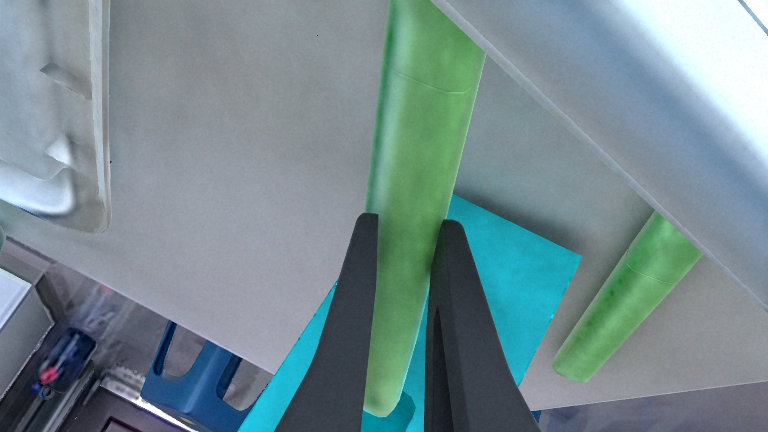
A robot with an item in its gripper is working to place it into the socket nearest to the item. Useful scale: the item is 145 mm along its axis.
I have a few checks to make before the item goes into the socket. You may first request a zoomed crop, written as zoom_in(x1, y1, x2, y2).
zoom_in(300, 262, 470, 432)
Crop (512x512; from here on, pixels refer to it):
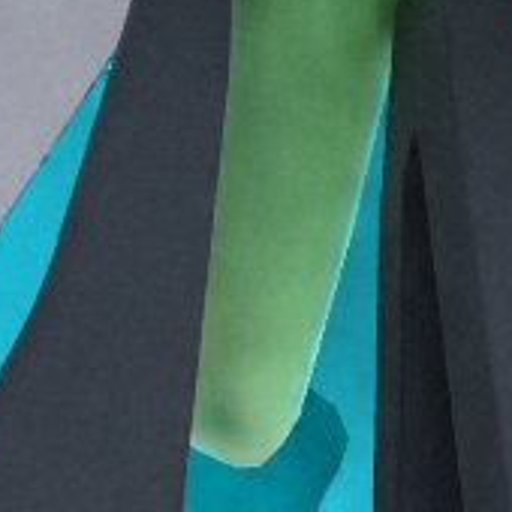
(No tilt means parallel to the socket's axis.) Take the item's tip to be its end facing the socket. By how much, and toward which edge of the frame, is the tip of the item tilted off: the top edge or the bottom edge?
13° toward the bottom edge
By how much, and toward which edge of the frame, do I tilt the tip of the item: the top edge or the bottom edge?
13° toward the top edge
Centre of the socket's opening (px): (234, 437)
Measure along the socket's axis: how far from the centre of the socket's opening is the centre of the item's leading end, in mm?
Unclear from nearly end-on: probably 0 to 16 mm. A side view would help.
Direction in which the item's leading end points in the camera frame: [-0.10, 0.67, 0.74]
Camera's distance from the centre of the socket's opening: 20.3 cm
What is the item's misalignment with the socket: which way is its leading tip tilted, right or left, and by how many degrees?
Left, 6 degrees
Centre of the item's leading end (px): (216, 413)
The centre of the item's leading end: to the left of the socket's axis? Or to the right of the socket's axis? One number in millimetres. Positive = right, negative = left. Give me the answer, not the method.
-2
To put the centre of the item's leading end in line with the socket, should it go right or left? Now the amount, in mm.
2 mm right
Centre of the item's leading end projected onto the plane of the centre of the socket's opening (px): (218, 435)
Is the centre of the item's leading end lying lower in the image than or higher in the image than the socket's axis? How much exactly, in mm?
0 mm
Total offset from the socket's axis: 2 mm
